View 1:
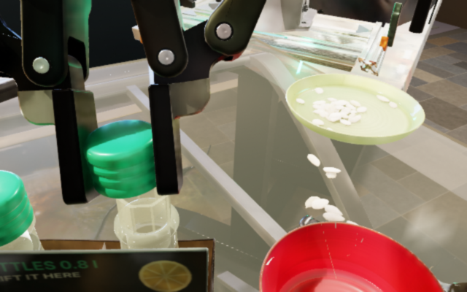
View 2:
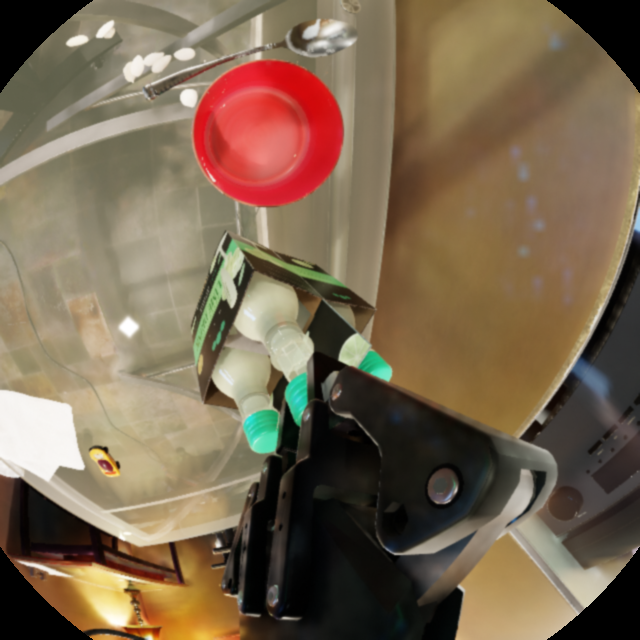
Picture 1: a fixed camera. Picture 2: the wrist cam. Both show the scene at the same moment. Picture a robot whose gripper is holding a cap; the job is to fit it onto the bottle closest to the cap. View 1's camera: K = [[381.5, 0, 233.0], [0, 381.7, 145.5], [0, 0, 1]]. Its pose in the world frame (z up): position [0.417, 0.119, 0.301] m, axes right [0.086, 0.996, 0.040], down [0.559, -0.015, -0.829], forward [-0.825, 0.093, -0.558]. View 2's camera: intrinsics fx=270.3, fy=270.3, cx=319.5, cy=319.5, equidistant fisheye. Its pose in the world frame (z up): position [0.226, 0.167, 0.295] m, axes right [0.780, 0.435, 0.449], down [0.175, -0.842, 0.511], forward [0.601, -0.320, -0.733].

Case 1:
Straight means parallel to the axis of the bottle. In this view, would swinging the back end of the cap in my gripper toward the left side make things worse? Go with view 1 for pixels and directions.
Yes

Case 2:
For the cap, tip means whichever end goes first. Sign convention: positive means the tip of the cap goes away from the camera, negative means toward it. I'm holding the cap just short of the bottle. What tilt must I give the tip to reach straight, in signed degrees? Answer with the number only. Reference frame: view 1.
4.0

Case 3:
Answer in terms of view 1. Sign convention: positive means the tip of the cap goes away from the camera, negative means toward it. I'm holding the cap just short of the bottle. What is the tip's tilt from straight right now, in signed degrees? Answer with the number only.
-4.0

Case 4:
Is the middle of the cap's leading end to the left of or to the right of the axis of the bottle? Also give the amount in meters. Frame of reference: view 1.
0.0038 m left

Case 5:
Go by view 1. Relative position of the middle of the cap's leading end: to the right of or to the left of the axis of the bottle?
left

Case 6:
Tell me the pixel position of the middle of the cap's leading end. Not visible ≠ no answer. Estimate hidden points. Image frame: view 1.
(130, 177)

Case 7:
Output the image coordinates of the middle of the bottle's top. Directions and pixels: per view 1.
(143, 189)

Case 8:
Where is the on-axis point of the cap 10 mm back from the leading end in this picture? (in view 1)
(125, 154)

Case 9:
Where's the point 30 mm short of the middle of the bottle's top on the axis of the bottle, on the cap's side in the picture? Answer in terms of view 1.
(134, 120)

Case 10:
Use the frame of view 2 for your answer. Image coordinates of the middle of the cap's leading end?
(308, 386)

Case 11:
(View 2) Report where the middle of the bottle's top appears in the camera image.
(304, 372)

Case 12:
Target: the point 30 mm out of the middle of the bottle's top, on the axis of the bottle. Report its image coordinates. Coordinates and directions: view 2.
(333, 416)

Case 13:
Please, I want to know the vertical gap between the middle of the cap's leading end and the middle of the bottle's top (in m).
0.0068

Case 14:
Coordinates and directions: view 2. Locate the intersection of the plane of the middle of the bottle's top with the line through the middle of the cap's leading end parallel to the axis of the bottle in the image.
(303, 377)

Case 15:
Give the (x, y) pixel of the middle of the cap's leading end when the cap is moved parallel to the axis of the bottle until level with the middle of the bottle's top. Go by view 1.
(132, 191)
